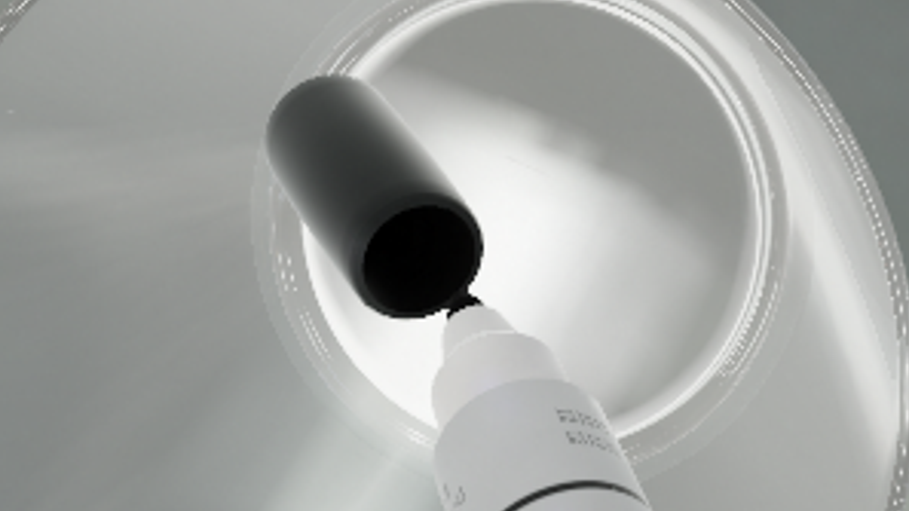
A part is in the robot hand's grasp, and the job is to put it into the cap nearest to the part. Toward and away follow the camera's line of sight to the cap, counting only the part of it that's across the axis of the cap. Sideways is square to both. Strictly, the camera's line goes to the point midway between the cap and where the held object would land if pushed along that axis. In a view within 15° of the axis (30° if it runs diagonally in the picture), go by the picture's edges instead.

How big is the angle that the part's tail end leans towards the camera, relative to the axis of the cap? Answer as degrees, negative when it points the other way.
-0.1
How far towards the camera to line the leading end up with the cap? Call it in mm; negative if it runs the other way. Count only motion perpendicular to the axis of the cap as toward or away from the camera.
-4.6
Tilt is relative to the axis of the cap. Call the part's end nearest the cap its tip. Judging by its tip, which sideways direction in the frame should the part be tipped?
Left
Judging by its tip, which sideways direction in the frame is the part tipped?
Right
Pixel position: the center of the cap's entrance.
[419, 260]
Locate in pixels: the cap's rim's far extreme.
[449, 299]
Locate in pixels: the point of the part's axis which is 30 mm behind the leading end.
[539, 495]
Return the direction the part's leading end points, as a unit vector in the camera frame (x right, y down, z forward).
[-0.24, -0.56, 0.79]
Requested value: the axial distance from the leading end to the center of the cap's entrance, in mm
16.7 mm
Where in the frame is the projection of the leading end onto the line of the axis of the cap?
[472, 332]
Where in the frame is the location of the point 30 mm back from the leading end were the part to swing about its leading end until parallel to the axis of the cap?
[586, 463]
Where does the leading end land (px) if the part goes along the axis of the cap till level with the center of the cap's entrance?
[406, 225]
